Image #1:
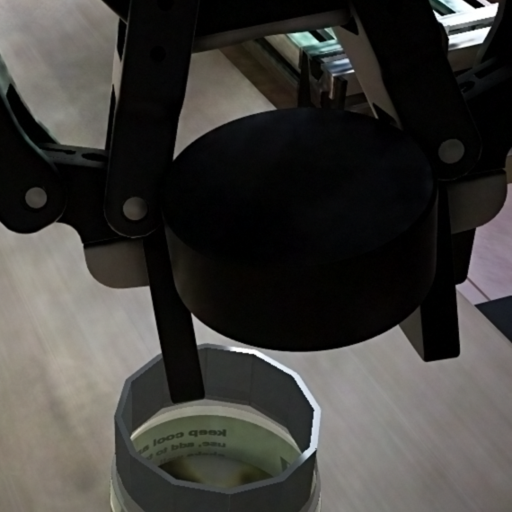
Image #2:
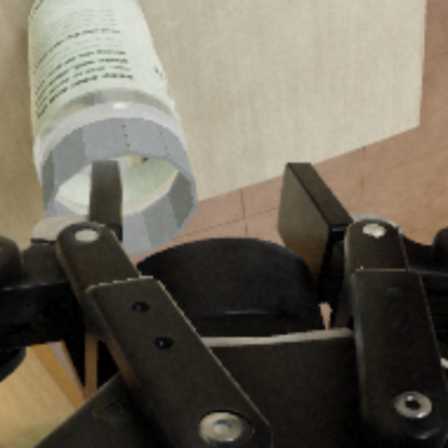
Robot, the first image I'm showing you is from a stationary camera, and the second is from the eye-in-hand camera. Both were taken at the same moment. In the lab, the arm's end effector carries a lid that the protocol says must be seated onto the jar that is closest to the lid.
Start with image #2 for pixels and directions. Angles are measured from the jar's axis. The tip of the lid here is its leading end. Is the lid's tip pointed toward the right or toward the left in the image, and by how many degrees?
Toward the right, 8°
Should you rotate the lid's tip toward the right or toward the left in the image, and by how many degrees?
Toward the left, 8°
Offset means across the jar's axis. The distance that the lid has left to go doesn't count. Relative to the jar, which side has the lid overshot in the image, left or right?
Right
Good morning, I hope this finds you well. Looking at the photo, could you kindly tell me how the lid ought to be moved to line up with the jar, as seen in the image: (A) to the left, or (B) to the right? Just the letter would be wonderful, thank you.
A
